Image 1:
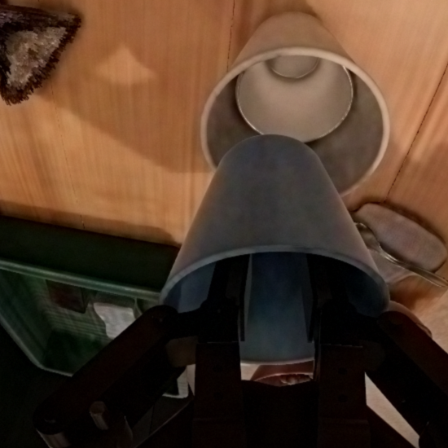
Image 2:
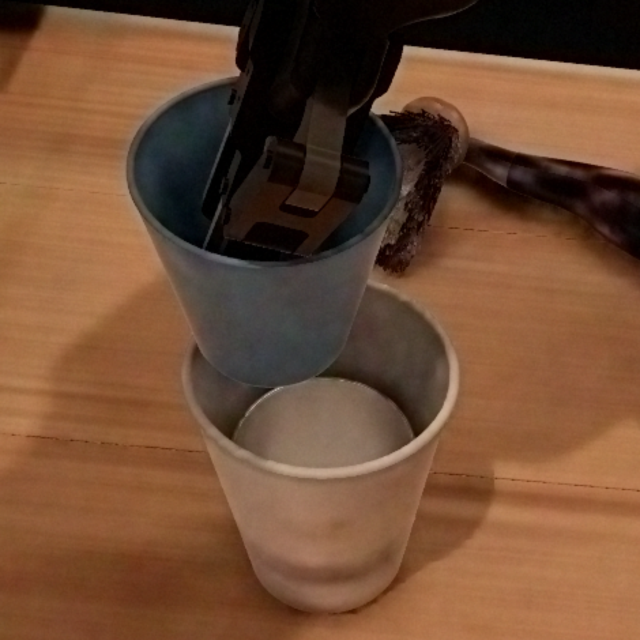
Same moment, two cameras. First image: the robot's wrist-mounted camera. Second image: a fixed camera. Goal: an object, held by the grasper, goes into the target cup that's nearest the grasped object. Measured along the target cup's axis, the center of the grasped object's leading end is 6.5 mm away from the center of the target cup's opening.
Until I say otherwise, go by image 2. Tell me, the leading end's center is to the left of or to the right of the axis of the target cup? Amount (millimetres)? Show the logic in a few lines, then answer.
Leading end at [272, 330], target cup at [321, 368]
Gap along the axis ≈ 6.5 mm
Pushed straight in, it lands at [272, 343]
Its miss has a component of 48.4 px left
Scale that way ≈ 2.94 px/mm
Offset = 48.4 / 2.94 = 16.5 mm
Answer: left, 16.5 mm
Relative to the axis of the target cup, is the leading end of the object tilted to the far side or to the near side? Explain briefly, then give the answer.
Leading end at [272, 330]
30 mm back along its center line: [270, 272]
If it were straight, that would be at [269, 269]
The difference has a component of 3.5 px to the near side
At about 2.17 px/mm, that's 3.5 / 2.17 = 1.6 mm
Its rear end leans asin(1.6 / 30) = 3° that way, so its leading end points to the far side
Answer: far side
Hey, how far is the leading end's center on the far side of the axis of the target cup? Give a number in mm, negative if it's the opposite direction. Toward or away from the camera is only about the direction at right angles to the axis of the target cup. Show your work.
Image 2: leading end at [272, 330], target cup at [321, 368]
Image 1: leading end at [270, 175], target cup at [295, 140]
Let g be the gap along the axis, d the offset away from image 2's camera, and s the offset to the right in image 2
s ≈ -16.5 mm
In image 2 it looks 13.0 mm out along the axis: 0.66 g + 0.75 d + 0.02 s = 13.0
In image 1 it looks -12.6 mm across the axis (right is positive): -1.0 d + 0.04 s = -12.6
Solving: g = 6.6 mm, d = 11.9 mm
Answer: 11.9
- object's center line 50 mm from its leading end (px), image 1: [272, 255]
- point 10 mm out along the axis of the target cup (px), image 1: [295, 153]
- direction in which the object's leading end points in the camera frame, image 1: [-0.02, -0.73, 0.68]
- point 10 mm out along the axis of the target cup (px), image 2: [321, 348]
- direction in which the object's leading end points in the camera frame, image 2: [-0.10, 0.65, 0.75]
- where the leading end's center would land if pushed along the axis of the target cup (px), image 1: [270, 166]
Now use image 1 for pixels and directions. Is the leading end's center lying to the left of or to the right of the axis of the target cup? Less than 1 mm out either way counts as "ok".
left
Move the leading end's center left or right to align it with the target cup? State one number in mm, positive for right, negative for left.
11.7
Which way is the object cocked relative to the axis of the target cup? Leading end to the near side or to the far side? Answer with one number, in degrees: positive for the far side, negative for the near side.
0
